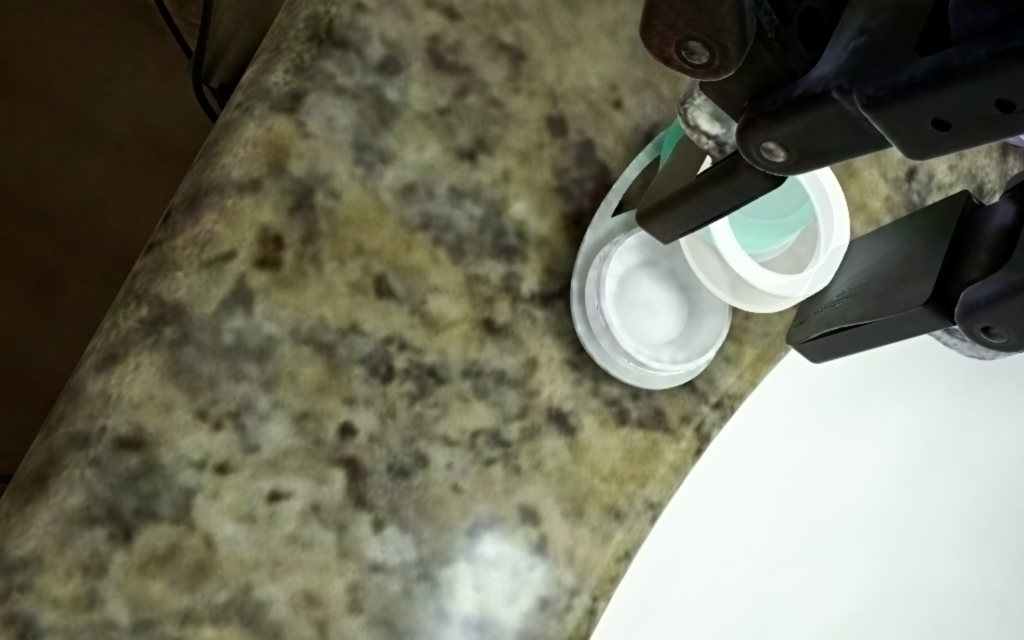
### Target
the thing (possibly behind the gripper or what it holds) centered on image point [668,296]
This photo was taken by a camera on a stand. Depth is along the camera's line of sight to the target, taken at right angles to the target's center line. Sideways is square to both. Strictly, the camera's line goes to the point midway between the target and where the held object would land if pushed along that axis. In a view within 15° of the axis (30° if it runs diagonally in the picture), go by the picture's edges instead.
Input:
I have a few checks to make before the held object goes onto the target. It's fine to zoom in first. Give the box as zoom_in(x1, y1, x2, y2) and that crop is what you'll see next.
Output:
zoom_in(510, 60, 910, 460)
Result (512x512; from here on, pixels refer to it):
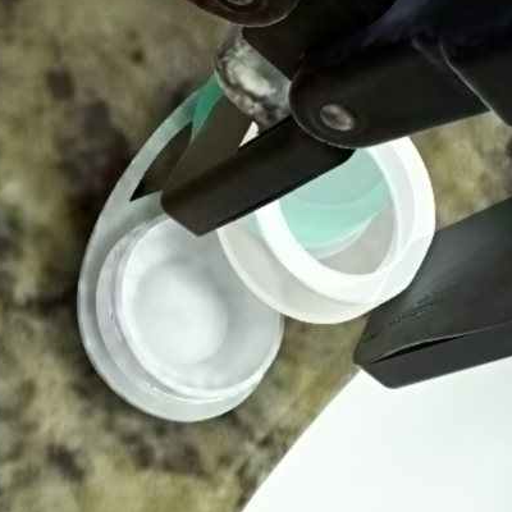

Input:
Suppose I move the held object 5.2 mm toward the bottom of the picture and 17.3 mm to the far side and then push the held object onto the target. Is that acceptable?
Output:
Not yet. That move goes the wrong way. Move the held object 5.2 mm toward the bottom of the picture and 17.3 mm to the near side. Then guide it straight on.

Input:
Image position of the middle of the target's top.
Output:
(202, 302)

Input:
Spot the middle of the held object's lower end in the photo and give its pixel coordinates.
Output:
(309, 212)

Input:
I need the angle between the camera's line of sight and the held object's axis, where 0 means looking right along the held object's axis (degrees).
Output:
37.6

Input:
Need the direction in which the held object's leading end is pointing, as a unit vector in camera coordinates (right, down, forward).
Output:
[-0.40, 0.20, 0.90]

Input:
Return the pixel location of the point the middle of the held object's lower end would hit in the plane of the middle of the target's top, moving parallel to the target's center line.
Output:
(280, 226)

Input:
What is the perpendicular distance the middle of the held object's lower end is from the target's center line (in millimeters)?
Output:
18.1

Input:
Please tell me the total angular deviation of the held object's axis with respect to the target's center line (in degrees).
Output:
0.8
